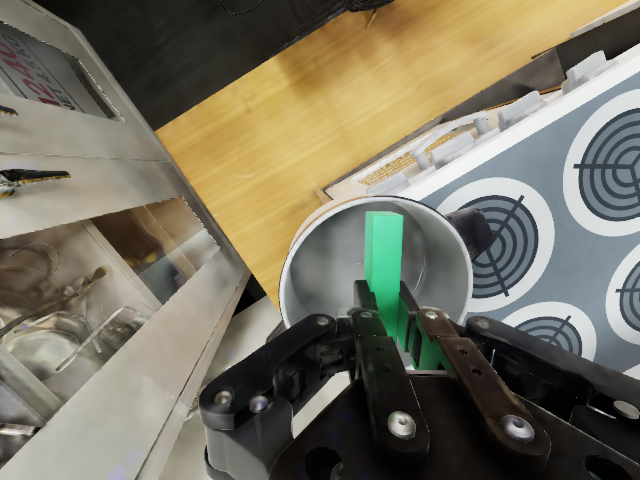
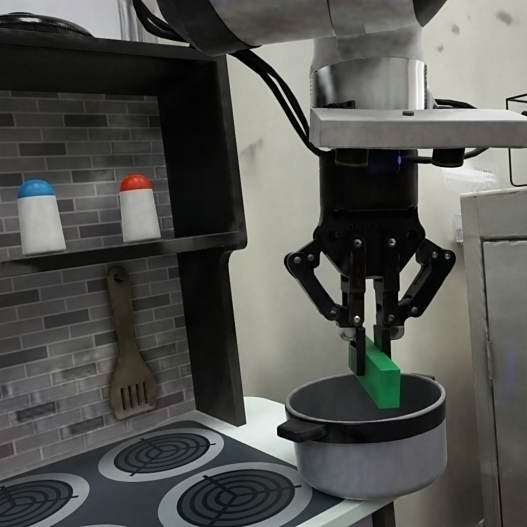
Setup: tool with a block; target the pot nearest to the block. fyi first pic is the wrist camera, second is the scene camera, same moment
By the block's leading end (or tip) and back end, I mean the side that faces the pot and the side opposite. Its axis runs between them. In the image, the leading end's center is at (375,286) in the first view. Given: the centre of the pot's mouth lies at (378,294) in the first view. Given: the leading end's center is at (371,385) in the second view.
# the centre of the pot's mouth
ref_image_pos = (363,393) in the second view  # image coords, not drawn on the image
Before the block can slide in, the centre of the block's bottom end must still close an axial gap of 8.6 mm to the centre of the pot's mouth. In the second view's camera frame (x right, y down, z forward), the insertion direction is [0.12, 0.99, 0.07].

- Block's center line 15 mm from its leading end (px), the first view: (380,295)
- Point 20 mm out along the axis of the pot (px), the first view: (388,309)
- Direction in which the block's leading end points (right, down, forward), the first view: [0.01, -0.16, 0.99]
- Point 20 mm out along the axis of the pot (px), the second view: (360,369)
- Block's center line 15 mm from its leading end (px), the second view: (371,366)
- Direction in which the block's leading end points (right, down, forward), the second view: [0.02, 0.99, 0.15]
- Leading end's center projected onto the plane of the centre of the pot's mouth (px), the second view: (372,396)
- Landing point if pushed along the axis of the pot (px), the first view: (372,281)
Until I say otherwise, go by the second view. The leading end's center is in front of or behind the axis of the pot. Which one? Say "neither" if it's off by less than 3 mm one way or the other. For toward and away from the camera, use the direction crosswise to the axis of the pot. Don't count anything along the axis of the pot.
In front
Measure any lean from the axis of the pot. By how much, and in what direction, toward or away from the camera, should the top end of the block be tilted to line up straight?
4° away from the camera
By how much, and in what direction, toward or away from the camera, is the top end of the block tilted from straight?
4° toward the camera
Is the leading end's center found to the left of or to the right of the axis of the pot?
Right
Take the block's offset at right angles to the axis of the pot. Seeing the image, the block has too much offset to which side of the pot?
The right
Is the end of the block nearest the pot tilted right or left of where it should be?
left
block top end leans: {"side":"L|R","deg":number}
{"side":"R","deg":6}
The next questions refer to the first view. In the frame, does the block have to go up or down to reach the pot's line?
It has to go down in the frame.
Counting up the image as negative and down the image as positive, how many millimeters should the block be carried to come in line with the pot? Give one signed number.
+9.2 mm
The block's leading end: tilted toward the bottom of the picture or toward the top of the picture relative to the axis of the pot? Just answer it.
Down
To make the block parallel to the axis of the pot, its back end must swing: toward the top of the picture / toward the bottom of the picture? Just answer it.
Down
